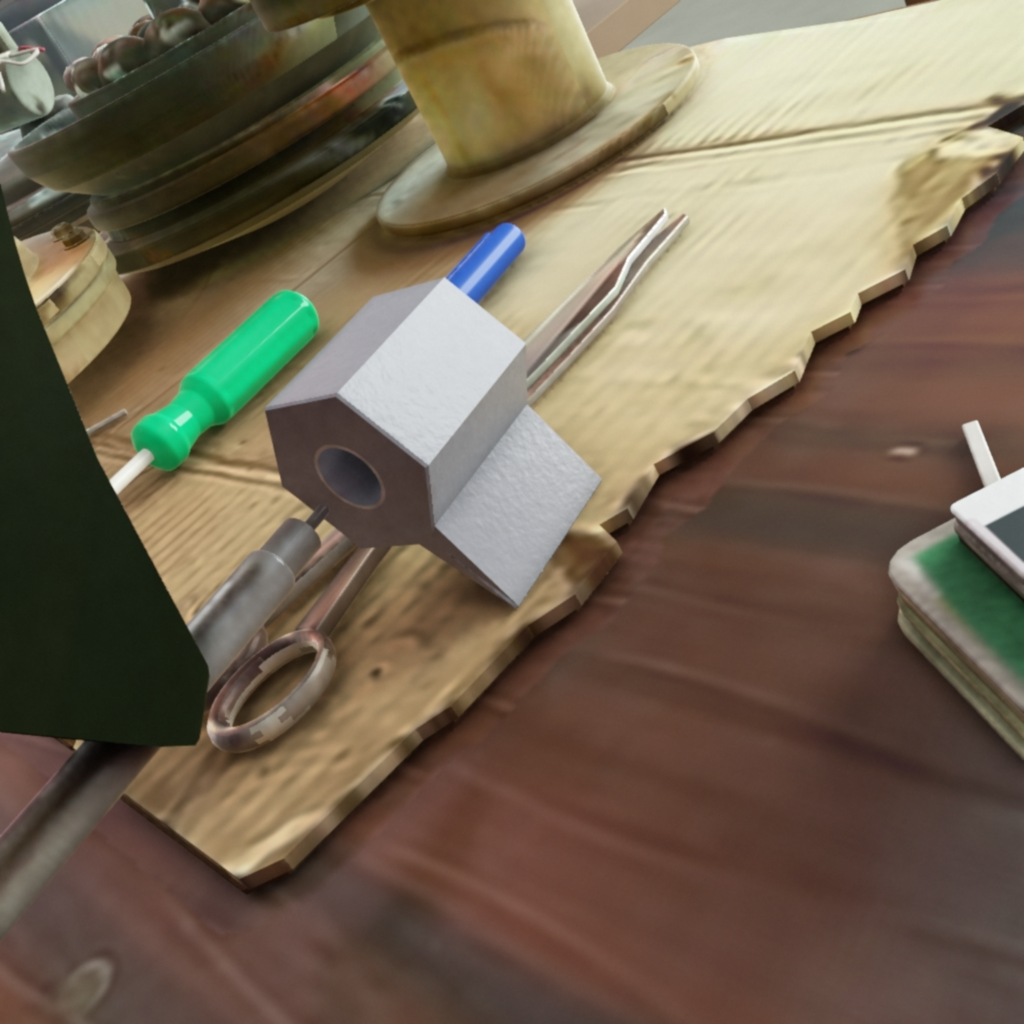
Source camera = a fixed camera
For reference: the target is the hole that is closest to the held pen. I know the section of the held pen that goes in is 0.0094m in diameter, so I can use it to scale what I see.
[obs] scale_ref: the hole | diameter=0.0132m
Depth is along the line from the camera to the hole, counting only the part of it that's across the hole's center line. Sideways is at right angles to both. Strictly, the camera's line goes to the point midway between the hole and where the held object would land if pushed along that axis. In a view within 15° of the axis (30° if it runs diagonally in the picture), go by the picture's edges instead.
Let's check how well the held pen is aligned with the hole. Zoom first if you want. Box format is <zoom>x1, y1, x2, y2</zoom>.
<zoom>200, 360, 440, 600</zoom>
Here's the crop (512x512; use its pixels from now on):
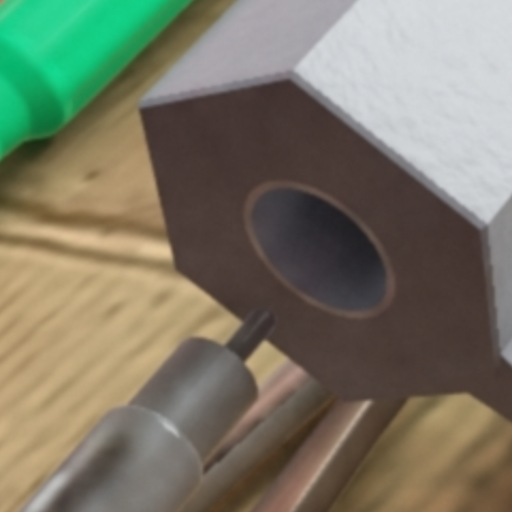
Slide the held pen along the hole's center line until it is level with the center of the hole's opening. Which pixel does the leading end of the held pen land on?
(300,276)
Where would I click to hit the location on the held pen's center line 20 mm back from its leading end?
(130,476)
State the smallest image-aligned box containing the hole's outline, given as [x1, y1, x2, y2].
[252, 188, 386, 310]
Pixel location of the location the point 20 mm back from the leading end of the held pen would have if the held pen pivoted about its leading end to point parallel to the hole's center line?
(129,476)
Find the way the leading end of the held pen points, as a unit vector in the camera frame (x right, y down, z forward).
[0.46, -0.65, 0.61]
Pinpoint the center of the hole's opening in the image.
(318,250)
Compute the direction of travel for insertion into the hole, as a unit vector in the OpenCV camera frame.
[0.46, -0.65, 0.61]
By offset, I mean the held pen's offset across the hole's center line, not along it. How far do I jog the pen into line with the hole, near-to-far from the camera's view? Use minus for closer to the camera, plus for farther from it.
-5 mm
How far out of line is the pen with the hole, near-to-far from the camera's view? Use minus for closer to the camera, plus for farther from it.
+5 mm
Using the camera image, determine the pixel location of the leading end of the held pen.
(270,311)
